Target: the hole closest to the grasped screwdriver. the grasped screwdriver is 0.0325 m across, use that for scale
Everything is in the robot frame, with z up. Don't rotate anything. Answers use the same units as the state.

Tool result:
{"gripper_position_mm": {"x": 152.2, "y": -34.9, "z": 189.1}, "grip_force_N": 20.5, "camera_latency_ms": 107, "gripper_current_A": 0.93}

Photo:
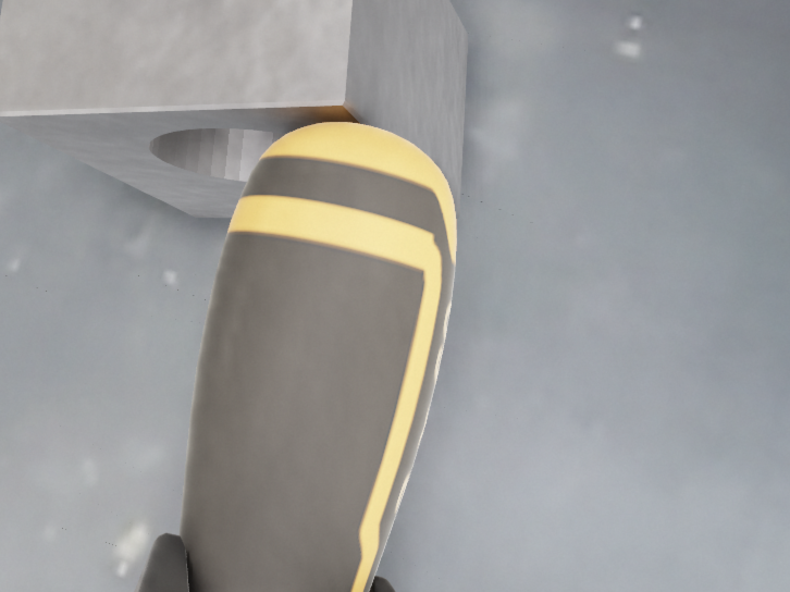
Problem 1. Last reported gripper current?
0.93 A

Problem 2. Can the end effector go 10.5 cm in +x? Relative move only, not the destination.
{"x": 105.0, "y": 0.0, "z": 0.0}
